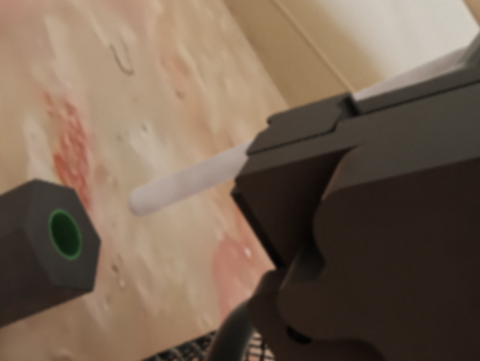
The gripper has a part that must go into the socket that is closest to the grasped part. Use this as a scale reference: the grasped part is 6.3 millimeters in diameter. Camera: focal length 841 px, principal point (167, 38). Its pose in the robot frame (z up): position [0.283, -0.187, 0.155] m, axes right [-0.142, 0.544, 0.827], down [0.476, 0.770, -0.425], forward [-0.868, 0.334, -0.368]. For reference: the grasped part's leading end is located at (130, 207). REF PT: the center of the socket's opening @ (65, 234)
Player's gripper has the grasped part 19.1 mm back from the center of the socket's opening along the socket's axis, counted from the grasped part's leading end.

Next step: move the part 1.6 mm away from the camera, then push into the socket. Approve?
Yes. It's already straight, so go ahead.

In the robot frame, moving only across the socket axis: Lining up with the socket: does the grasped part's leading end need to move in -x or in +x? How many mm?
-x, 1.4 mm

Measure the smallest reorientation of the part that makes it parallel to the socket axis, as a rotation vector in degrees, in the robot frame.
[0, 0, 0]

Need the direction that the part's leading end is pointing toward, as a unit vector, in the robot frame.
[-0.01, 0.00, -1.00]

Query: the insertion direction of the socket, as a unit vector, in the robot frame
[0.00, 0.00, -1.00]
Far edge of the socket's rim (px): (76, 229)
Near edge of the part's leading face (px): (124, 209)
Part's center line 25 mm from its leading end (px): (226, 165)
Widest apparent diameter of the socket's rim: 46 px
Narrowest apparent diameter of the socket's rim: 25 px
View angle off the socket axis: 56.8°
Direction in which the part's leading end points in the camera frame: [-0.83, 0.42, 0.38]
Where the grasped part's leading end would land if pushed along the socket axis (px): (62, 236)
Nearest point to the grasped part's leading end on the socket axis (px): (132, 205)
